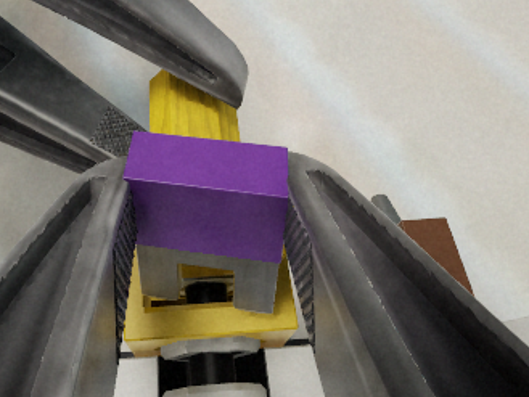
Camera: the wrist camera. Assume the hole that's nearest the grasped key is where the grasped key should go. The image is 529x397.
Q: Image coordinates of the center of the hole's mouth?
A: (208, 286)
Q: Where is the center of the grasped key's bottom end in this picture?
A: (206, 300)
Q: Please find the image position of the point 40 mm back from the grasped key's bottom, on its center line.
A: (206, 171)
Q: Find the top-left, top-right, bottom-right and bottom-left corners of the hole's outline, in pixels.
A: (143, 270), (269, 261), (275, 302), (143, 312)
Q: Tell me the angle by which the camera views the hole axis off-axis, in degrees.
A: 9.4 degrees
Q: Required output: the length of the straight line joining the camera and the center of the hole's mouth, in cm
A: 13.0 cm
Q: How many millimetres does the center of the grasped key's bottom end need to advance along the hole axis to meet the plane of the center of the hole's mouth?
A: Can't tell exactly from nearly end-on: roughly 0 to 7 mm. A look from the side would help.
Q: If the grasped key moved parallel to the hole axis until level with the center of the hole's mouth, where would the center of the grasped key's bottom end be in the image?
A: (206, 300)
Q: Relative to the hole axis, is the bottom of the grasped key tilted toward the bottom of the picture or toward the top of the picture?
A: down
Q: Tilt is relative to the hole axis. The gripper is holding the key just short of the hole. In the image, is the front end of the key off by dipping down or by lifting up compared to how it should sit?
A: down
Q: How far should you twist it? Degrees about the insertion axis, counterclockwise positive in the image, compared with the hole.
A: +10.4
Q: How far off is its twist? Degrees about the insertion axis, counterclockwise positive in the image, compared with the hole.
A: -10.4
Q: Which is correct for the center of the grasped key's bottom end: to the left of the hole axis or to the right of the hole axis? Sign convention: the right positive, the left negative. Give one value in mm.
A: -0.3
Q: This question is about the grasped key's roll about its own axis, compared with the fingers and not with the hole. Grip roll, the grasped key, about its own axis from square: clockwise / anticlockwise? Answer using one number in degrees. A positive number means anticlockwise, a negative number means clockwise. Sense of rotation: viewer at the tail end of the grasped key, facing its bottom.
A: -8.1
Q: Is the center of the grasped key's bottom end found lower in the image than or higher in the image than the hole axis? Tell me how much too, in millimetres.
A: lower, 2.2 mm
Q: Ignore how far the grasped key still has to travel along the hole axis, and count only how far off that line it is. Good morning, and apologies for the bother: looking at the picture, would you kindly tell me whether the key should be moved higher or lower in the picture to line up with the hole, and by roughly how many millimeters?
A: Higher, by 2.2 mm
